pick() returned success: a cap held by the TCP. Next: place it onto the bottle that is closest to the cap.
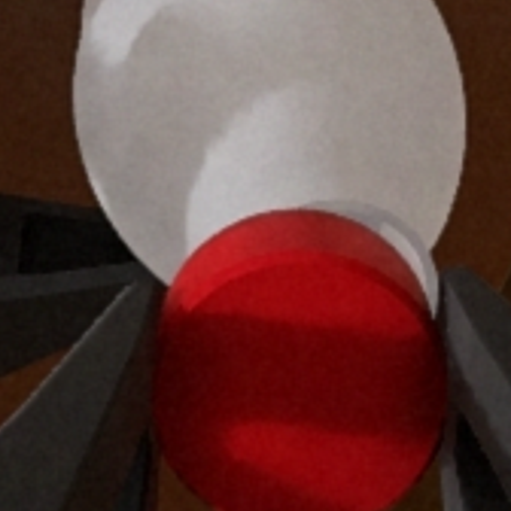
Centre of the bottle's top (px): [332, 300]
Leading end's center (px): [295, 339]
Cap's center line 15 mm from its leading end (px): [299, 398]
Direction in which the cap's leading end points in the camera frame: [0.01, -0.18, 0.98]
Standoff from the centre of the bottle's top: 2.2 mm
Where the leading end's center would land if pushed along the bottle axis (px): [293, 331]
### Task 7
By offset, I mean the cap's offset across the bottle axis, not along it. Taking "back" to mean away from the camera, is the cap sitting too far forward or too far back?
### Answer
too far back
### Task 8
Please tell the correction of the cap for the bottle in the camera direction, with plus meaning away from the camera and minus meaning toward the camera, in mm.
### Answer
-2.4 mm
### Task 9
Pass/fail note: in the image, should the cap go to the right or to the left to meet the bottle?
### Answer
To the right
